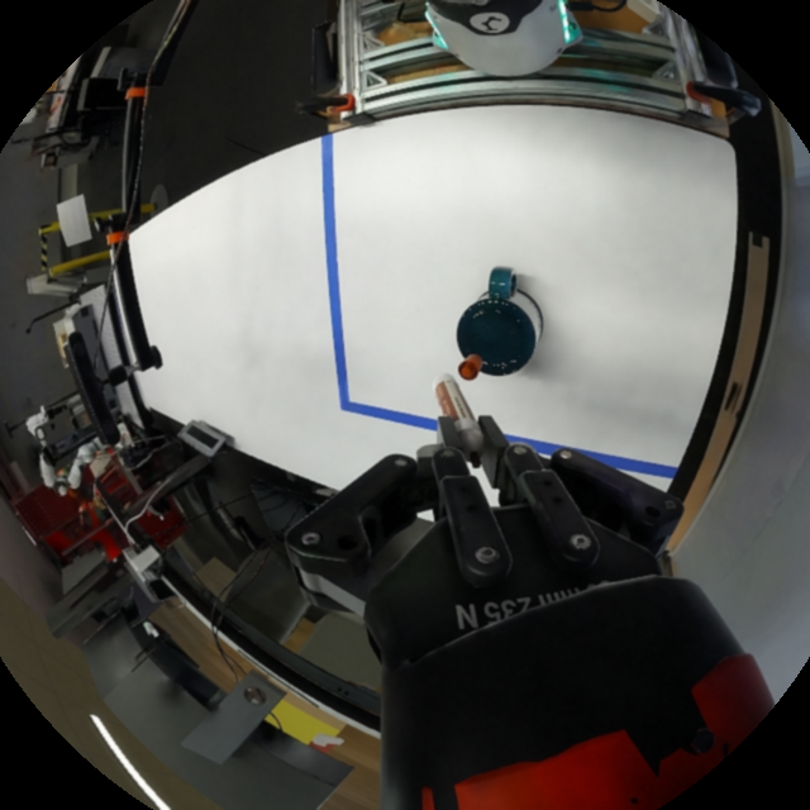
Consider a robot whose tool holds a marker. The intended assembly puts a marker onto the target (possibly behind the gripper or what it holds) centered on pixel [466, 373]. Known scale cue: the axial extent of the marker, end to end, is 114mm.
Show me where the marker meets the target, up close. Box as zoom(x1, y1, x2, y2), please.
zoom(380, 330, 510, 460)
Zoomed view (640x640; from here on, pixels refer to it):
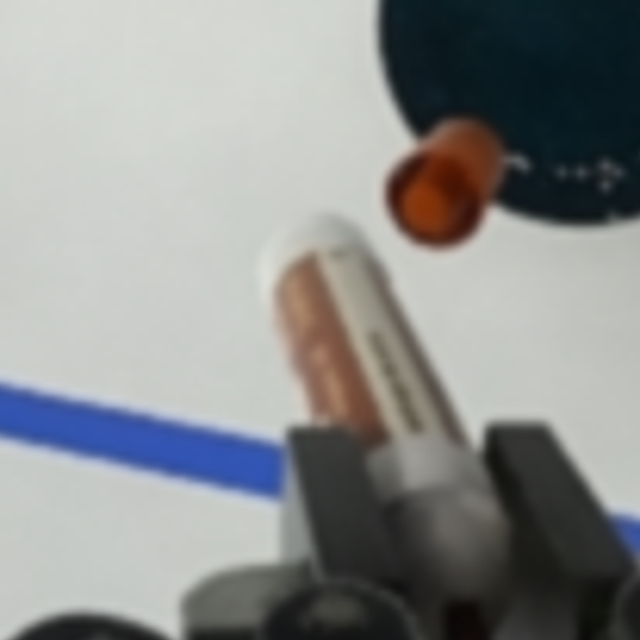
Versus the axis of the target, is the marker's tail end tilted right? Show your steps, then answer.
Leading end at (318, 268)
50 mm back along its center line: (370, 396)
If it were straight, that would be at (188, 422)
The difference has a component of 168.7 px right
At about 7.7 px/mm, that's 168.7 / 7.7 = 21.9 mm
Its tail end leans asin(21.9 / 50) = 26° that way, so its leading end points left
Final answer: yes
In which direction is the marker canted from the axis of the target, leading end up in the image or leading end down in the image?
down
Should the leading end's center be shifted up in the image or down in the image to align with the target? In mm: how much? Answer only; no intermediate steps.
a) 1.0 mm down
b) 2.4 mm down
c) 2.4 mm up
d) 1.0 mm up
b
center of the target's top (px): (425, 212)
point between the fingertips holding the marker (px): (411, 510)
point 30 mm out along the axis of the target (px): (372, 282)
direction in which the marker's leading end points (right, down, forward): [-0.02, -0.37, 0.93]
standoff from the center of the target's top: 33.9 mm
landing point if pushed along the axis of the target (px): (382, 191)
